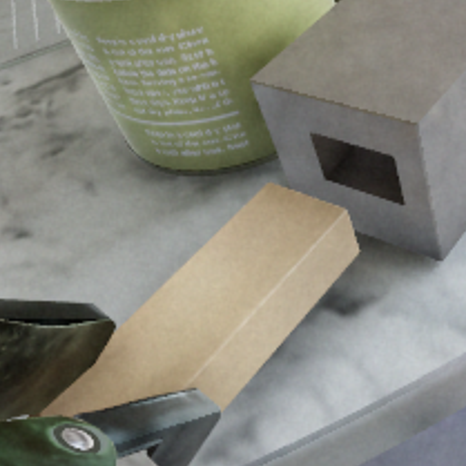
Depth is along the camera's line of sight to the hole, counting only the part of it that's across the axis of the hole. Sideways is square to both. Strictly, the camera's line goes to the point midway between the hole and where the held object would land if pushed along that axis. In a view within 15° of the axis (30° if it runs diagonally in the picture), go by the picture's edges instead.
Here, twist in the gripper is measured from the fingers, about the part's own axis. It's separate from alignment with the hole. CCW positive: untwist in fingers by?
-20°
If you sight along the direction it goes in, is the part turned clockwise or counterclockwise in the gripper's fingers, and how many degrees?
Counterclockwise, 20 degrees
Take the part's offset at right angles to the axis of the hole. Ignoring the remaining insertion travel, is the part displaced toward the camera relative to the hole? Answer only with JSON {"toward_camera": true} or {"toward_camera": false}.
{"toward_camera": false}
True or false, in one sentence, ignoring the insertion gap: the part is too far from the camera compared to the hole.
True, it is too far from the camera.
